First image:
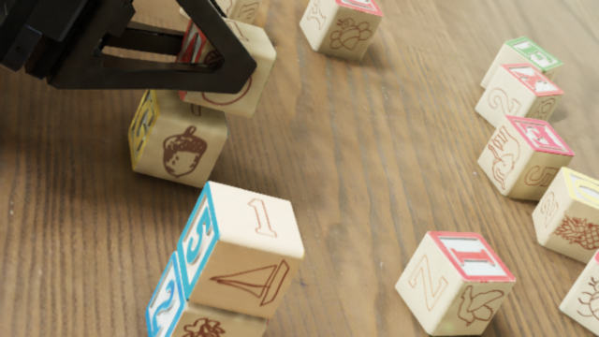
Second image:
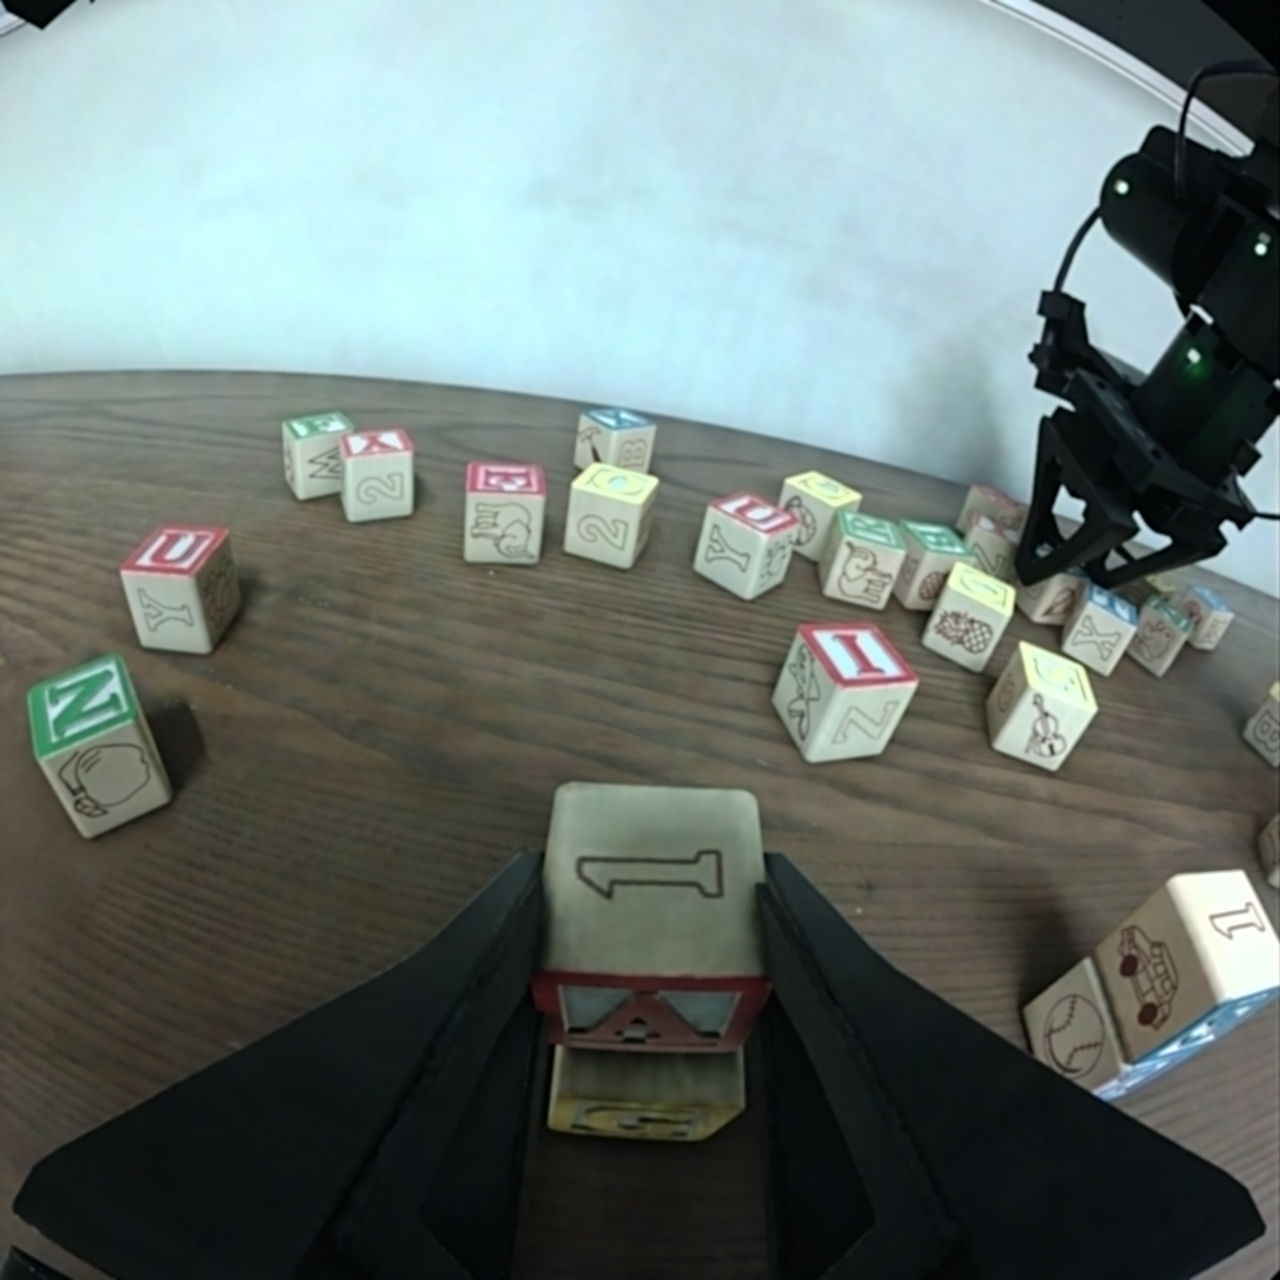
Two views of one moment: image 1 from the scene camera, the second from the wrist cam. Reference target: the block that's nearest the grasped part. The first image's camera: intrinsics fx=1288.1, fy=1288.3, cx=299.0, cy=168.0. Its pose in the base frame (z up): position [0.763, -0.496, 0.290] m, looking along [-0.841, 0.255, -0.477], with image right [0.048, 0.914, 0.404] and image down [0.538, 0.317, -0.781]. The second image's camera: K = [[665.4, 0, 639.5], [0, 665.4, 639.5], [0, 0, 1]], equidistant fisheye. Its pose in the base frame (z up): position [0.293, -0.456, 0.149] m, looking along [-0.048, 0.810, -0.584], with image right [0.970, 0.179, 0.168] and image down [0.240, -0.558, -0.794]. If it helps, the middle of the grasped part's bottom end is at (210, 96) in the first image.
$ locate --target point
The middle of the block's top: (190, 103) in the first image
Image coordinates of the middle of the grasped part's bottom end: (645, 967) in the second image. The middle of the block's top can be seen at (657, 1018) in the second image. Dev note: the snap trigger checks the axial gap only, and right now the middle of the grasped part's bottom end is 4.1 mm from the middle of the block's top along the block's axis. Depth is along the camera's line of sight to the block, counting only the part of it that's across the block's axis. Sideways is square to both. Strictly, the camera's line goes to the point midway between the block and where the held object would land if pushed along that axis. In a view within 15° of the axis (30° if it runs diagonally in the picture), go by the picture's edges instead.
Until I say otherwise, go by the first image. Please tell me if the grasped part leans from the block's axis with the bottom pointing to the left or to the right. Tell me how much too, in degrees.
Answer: 3 degrees right
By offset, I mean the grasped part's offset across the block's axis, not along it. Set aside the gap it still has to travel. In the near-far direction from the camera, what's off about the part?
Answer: It's too far from the camera.
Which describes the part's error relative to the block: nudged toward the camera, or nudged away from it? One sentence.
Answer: It's nudged away from the camera.
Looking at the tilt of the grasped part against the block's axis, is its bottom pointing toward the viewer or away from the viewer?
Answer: Toward
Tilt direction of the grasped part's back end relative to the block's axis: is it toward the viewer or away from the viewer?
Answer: Away
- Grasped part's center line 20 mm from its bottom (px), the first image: (227, 52)
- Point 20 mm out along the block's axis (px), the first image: (208, 63)
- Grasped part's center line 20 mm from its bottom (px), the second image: (651, 910)
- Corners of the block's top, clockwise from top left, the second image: (577, 930), (738, 946), (746, 1108), (560, 1096)
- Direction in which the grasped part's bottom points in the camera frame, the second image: [-0.04, 0.80, 0.60]
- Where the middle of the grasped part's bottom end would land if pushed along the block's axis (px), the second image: (641, 977)
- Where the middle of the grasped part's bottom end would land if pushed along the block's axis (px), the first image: (206, 104)
